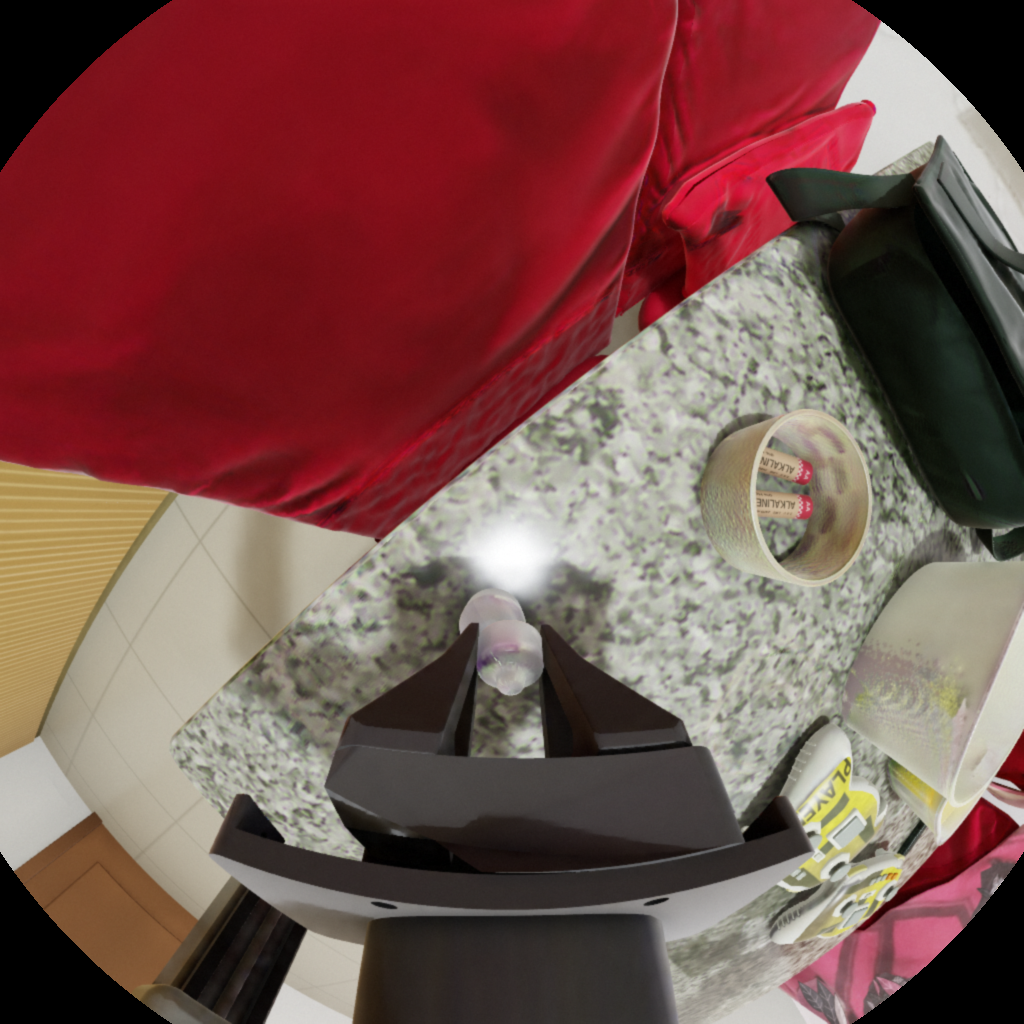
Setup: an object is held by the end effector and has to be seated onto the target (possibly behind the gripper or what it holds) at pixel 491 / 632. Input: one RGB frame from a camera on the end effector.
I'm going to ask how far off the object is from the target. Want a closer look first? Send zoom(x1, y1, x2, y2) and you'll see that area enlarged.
zoom(430, 570, 590, 730)
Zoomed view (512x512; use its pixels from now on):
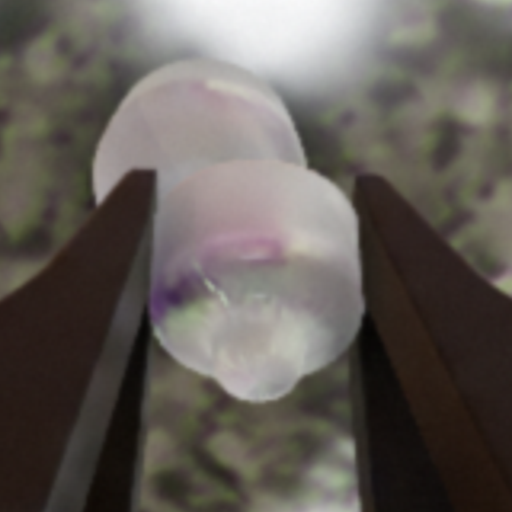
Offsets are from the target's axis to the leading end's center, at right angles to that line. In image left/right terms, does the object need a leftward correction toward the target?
Yes
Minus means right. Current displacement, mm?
-6.8 mm
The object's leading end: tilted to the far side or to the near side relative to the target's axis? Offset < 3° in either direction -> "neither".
Near side
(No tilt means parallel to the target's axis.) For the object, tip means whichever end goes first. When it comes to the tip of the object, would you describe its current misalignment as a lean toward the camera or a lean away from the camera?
Toward
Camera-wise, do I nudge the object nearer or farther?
farther
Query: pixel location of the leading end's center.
(254, 232)
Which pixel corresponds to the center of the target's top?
(198, 199)
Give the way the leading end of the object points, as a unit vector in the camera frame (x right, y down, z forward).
[-0.02, -0.46, 0.89]
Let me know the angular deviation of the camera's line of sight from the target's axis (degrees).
16
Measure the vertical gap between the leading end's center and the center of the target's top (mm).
31.1
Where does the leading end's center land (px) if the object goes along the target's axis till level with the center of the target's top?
(250, 161)
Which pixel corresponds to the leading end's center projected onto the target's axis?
(191, 276)
